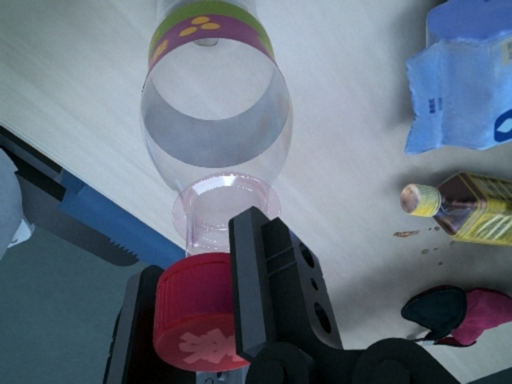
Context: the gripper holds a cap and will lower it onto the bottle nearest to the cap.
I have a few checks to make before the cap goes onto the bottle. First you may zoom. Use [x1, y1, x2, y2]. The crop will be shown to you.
[100, 180, 300, 380]
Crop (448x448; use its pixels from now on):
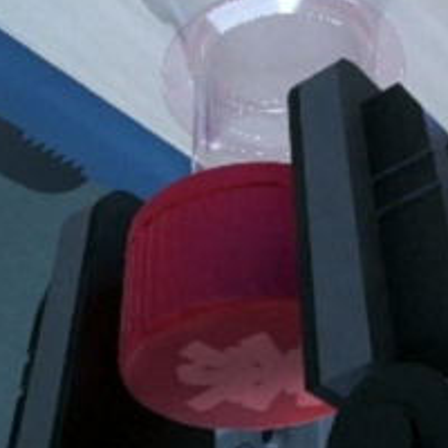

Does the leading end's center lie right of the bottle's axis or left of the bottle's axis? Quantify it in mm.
5.1 mm left

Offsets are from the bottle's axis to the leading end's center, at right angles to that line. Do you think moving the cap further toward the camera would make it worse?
No

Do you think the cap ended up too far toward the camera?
No

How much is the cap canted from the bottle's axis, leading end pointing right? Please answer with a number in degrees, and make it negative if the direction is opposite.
1

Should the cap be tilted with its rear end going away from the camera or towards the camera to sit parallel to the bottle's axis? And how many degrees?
0 degrees

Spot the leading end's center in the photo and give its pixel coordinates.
(256, 240)

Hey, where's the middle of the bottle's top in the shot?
(294, 167)

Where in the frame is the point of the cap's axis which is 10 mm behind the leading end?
(258, 318)

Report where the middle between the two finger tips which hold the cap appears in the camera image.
(251, 217)

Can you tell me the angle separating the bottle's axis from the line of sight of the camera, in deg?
51

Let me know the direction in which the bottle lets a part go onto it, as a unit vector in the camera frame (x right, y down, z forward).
[-0.12, -0.66, 0.74]

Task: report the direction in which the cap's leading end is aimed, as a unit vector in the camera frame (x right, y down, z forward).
[-0.10, -0.67, 0.74]

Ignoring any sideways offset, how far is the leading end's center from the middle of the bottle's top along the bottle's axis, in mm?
8.4 mm

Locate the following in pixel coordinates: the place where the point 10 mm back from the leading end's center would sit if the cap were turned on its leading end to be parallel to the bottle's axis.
(260, 318)

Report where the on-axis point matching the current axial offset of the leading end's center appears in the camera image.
(299, 224)

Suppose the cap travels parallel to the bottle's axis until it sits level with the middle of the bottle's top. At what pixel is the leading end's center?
(253, 184)
